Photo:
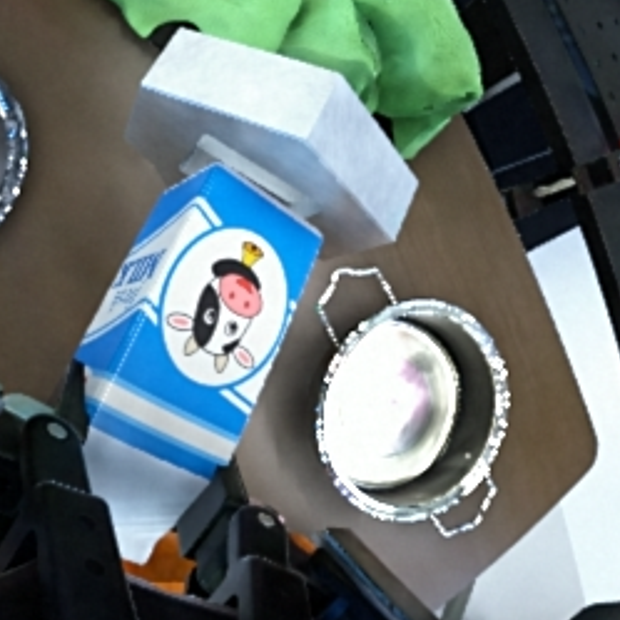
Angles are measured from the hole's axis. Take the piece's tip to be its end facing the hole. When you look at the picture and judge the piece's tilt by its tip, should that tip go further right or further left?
The tip should go further right.
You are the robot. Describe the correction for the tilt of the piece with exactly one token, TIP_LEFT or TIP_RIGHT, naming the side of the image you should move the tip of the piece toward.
TIP_RIGHT
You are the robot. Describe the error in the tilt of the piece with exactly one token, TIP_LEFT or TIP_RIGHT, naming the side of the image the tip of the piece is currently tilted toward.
TIP_LEFT
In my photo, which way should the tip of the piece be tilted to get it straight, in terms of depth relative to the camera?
Toward the camera
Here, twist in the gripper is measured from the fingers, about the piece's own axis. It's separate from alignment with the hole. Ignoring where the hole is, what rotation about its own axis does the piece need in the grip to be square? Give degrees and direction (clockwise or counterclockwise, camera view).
7° counterclockwise
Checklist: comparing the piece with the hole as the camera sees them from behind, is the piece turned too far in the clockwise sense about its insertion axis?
Yes
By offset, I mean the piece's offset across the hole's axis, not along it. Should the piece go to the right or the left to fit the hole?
It should go to the left.
